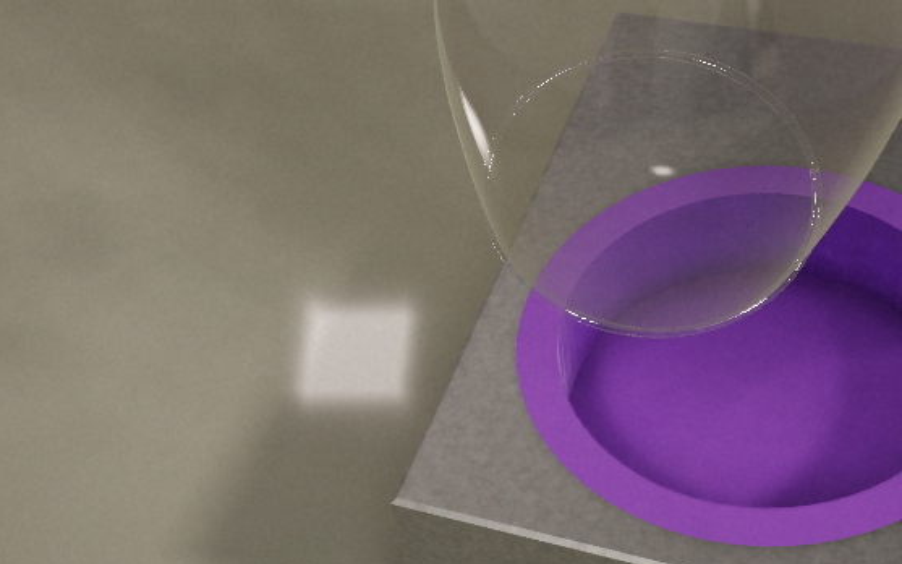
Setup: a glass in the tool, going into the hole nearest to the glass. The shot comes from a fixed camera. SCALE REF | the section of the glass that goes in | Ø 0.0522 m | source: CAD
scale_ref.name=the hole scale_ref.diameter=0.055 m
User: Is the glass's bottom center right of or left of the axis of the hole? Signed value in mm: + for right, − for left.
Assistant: -14.5

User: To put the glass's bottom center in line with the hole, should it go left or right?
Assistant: right

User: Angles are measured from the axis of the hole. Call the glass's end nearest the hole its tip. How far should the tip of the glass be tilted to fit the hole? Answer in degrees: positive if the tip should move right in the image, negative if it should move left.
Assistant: +7°

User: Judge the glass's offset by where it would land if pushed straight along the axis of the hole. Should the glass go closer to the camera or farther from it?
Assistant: Closer

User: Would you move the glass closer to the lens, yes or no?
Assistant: Yes

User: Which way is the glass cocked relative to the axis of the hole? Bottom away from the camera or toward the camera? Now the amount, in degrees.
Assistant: away, 13 degrees
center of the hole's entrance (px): [761, 338]
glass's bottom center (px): [649, 189]
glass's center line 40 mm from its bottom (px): [677, 9]
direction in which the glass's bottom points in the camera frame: [0.06, 0.47, 0.88]
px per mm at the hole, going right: 7.6
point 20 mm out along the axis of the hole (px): [762, 236]
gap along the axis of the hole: 9.4 mm
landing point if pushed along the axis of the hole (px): [652, 235]
